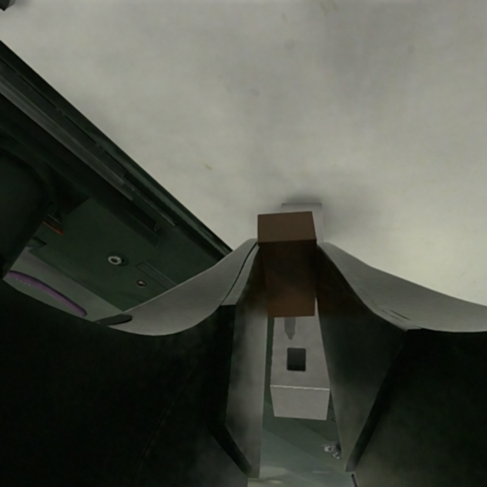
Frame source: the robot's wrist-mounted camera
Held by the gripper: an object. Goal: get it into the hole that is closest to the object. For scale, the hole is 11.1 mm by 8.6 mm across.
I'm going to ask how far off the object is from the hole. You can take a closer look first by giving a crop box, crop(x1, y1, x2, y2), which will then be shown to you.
crop(200, 250, 370, 420)
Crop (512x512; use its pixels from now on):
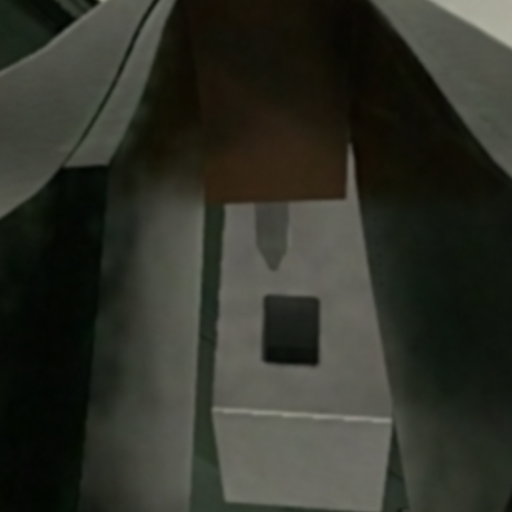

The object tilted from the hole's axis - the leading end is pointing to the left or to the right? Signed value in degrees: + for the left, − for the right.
-0.1

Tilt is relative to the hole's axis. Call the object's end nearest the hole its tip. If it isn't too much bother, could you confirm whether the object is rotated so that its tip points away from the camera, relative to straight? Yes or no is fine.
No

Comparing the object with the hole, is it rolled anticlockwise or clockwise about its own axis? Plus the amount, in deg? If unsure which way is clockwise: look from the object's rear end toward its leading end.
4.8 deg anticlockwise

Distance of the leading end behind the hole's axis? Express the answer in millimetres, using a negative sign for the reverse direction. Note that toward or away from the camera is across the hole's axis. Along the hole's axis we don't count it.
-5.8

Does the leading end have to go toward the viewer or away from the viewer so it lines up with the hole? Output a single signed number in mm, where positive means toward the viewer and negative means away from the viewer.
-5.8
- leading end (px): [273, 259]
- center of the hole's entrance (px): [290, 329]
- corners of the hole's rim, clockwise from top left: [263, 294], [320, 296], [319, 366], [260, 363]
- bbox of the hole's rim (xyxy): [260, 294, 320, 366]
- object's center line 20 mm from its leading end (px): [269, 158]
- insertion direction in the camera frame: [0.11, 0.68, 0.73]
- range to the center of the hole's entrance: 18.3 cm
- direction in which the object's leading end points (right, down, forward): [0.11, 0.75, 0.66]

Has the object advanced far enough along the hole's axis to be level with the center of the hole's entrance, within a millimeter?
no
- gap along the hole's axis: 31.3 mm
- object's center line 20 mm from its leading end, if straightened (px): [269, 171]
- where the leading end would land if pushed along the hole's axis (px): [278, 366]
